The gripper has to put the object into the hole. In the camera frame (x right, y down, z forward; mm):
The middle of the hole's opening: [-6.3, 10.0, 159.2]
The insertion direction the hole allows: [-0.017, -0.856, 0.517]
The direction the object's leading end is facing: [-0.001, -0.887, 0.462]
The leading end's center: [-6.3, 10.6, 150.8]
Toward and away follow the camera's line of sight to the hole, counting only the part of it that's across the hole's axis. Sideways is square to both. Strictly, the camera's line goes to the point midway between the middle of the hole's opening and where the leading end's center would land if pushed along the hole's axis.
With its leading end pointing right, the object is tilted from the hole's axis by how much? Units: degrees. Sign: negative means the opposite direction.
1

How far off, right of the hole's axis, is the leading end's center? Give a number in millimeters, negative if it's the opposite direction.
0

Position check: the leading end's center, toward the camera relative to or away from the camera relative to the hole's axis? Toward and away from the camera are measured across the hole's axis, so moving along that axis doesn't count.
Toward

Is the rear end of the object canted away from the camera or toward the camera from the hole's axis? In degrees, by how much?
Away, 4 deg
